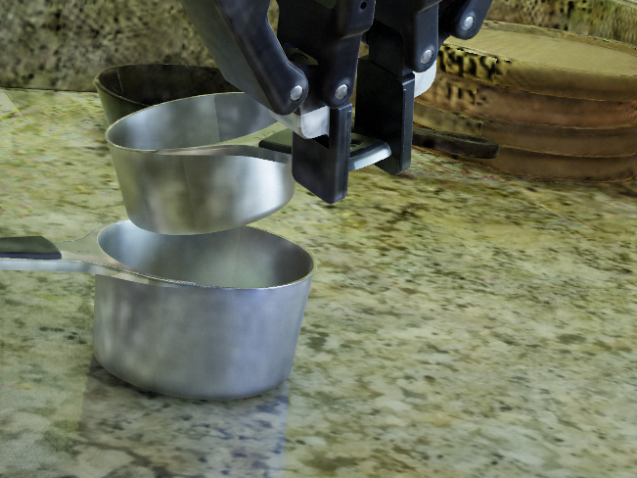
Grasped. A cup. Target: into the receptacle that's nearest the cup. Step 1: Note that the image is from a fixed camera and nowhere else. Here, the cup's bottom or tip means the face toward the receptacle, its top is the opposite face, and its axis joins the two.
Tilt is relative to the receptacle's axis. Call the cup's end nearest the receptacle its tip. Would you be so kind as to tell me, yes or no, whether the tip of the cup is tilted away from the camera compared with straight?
Yes

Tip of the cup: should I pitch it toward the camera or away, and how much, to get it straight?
Toward, 4°

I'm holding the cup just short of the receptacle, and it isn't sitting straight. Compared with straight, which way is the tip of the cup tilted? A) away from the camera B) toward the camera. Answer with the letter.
A

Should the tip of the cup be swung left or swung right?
It should be swung left.

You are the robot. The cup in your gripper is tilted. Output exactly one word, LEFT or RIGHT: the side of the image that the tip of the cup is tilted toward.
RIGHT
